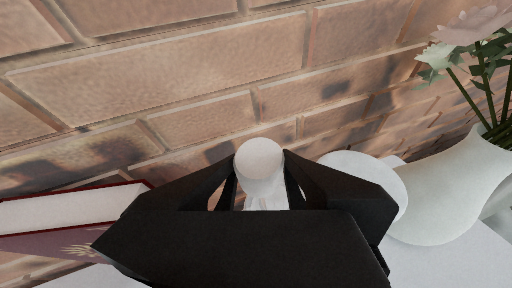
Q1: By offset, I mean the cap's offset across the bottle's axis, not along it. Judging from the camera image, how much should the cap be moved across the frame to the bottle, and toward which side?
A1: 11.1 mm toward the right

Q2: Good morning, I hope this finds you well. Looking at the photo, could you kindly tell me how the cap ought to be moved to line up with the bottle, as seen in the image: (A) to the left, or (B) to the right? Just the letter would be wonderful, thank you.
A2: B

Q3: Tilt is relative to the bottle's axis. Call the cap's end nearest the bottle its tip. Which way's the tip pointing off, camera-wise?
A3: Away from the camera.
